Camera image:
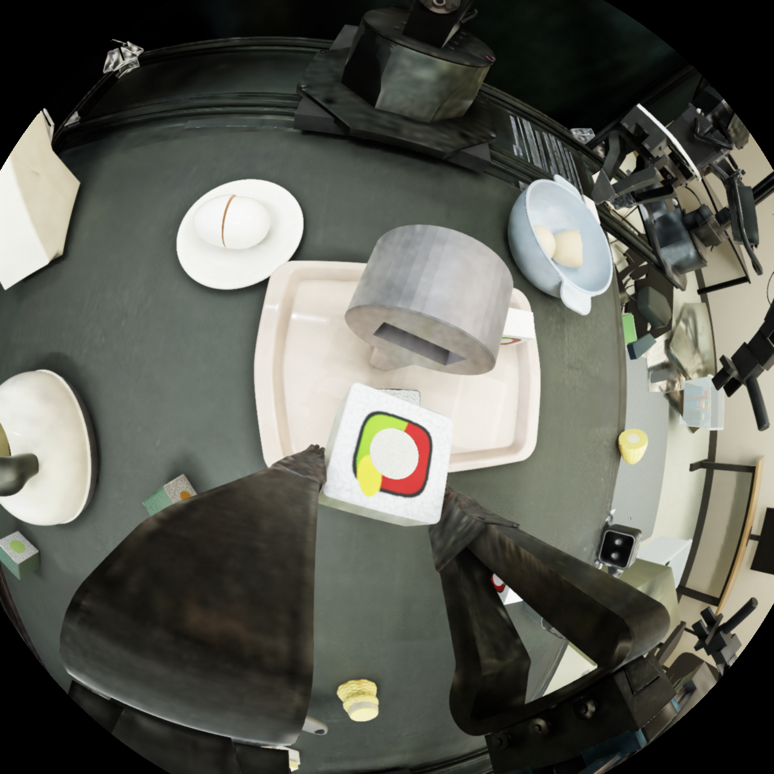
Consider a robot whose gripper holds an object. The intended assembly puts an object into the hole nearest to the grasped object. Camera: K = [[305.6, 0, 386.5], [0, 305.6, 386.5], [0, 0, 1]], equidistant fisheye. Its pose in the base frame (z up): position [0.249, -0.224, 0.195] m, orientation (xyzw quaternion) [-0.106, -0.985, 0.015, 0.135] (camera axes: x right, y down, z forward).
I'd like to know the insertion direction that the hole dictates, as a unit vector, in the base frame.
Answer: [-0.54, -0.84, 0.00]
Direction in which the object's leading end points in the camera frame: [0.20, -0.83, 0.52]
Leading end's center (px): (394, 411)
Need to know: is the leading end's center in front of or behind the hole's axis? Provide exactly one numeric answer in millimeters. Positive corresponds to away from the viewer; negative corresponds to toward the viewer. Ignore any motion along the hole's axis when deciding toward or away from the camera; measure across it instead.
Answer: -20
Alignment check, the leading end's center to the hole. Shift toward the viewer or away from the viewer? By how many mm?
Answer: Away, 20 mm
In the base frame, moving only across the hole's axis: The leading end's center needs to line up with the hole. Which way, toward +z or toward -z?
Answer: -z
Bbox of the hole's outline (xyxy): [372, 321, 467, 365]
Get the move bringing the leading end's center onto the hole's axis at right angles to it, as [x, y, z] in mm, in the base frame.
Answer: [-4.9, 3.2, -18.8]
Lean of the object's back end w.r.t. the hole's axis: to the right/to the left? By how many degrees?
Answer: Right, 6 degrees
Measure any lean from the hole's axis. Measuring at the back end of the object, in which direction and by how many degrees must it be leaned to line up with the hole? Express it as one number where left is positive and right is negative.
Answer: +6°
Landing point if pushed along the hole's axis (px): (422, 330)
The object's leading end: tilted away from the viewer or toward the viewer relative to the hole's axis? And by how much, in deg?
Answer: Away, 23 degrees
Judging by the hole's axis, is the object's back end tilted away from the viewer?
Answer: No
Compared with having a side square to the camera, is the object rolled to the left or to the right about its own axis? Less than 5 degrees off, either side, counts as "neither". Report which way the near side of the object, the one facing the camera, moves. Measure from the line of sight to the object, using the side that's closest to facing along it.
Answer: Right
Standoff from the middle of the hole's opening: 32 mm
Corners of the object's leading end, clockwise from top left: (353, 379), (454, 417), (426, 436), (338, 405)
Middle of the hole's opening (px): (418, 346)
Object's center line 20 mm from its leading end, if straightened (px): (375, 464)
